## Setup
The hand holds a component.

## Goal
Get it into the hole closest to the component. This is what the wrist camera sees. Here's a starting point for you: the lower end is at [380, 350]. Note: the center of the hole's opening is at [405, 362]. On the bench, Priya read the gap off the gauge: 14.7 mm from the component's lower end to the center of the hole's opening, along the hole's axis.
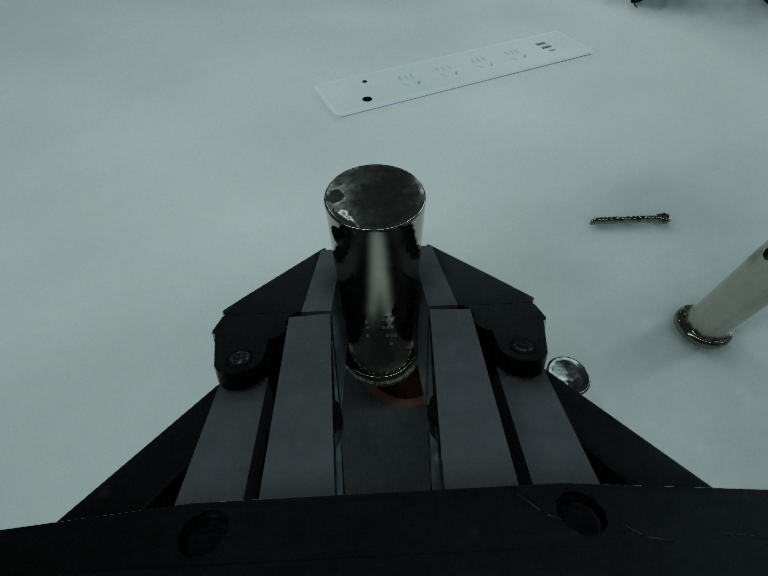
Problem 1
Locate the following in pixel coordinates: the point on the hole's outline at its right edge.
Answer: [442, 363]
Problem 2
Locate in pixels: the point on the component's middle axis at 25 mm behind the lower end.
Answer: [379, 308]
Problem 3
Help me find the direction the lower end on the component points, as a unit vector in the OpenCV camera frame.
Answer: [0.01, 0.60, 0.80]
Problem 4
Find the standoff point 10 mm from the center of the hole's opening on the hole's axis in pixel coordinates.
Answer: [406, 349]
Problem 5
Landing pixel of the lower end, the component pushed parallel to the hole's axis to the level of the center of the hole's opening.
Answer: [381, 370]
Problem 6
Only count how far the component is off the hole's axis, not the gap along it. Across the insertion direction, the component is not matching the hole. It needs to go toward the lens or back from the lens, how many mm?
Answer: Back from the lens, 3.3 mm.
